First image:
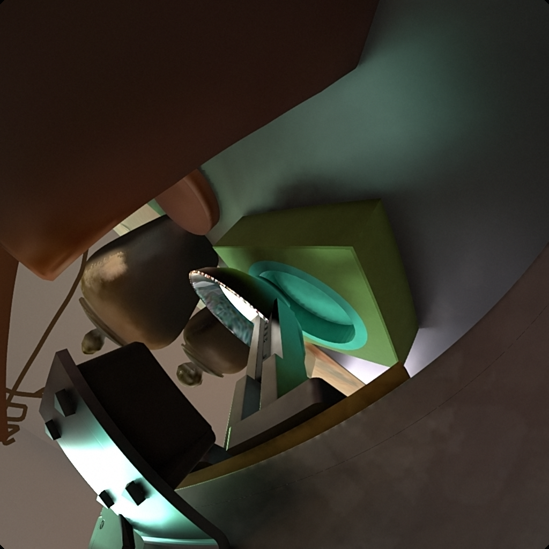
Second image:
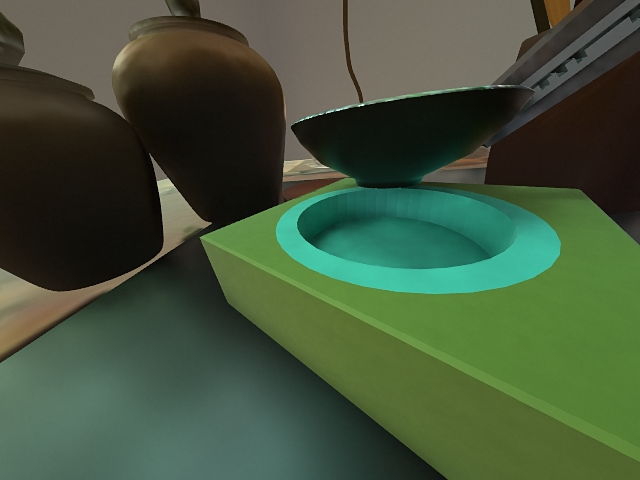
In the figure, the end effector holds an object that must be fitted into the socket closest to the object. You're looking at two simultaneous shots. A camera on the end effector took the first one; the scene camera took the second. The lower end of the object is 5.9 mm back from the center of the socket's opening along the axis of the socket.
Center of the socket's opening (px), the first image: (304, 310)
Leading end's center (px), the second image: (387, 182)

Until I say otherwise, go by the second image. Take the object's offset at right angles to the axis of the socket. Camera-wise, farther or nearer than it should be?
Farther

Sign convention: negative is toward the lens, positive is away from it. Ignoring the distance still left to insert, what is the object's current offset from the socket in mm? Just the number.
24.4

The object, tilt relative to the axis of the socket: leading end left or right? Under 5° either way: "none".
none
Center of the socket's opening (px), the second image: (389, 212)

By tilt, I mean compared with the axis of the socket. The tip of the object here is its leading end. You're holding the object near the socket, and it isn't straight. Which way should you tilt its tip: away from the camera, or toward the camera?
away

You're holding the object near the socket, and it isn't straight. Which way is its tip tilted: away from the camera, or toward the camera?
toward
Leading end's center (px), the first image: (270, 292)
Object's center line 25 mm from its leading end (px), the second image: (390, 122)
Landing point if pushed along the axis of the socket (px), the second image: (386, 194)
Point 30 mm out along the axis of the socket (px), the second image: (396, 123)
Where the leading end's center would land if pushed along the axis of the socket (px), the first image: (276, 285)
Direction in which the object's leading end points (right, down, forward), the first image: [0.60, -0.68, 0.41]
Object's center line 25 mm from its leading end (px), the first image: (244, 323)

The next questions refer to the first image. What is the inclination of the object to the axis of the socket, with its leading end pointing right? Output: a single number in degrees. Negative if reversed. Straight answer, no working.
3

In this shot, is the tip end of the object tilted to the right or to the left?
It's tilted to the right.
